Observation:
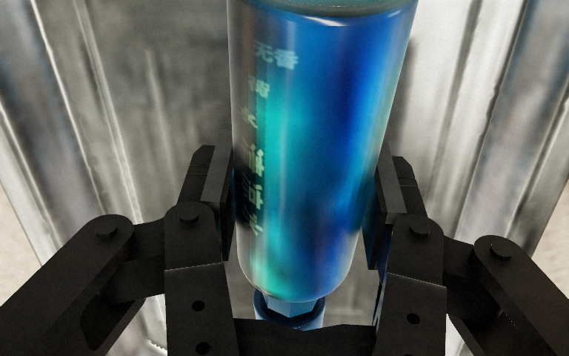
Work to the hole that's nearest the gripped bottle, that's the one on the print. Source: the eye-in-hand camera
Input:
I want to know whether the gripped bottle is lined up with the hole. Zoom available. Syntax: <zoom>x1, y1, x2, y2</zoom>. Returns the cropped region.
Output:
<zoom>140, 46, 450, 356</zoom>
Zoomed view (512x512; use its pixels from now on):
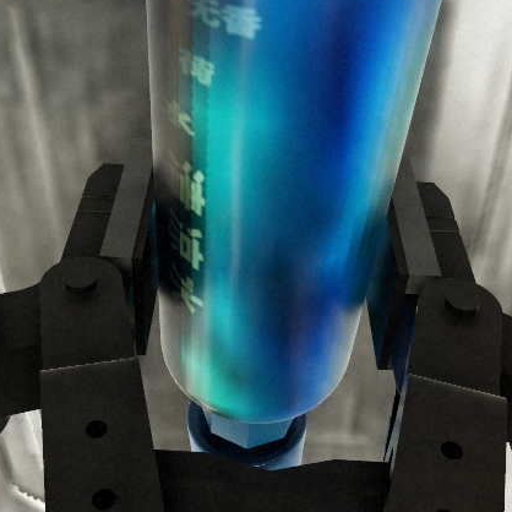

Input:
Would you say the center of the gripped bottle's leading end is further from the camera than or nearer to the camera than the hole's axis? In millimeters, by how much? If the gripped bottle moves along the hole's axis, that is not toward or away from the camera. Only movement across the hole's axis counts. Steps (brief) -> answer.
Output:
Leading end at [249, 402], hole at [247, 413]
Gap along the axis ≈ 6.3 mm
Pushed straight in, it lands at [249, 419]
Its miss has a component of 5.8 px nearer to the camera
Scale that way ≈ 3.44 px/mm
Offset = 5.8 / 3.44 = 1.7 mm
Answer: nearer, 1.7 mm

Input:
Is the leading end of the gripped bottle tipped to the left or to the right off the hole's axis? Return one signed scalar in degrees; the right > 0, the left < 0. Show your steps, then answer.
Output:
Leading end at [249, 402]
50 mm back along its center line: [263, 262]
If it were straight, that would be at [248, 239]
The difference has a component of 14.6 px to the right
At about 5.24 px/mm, that's 14.6 / 5.24 = 2.8 mm
Its rear end leans asin(2.8 / 50) = 3° that way, so its leading end points to the left
Answer: -3

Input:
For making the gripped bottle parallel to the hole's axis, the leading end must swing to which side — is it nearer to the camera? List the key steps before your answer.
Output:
Leading end at [249, 402]
50 mm back along its center line: [263, 262]
If it were straight, that would be at [248, 239]
The difference has a component of 20.8 px nearer to the camera
At about 3.45 px/mm, that's 20.8 / 3.45 = 6.0 mm
Its rear end leans asin(6.0 / 50) = 7° that way, so its leading end points further from the camera
Answer: yes

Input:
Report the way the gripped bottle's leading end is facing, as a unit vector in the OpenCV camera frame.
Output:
[-0.05, 0.70, 0.72]

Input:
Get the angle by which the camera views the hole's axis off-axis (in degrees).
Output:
37°

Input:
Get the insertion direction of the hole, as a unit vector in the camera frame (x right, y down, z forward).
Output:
[0.01, 0.78, 0.63]
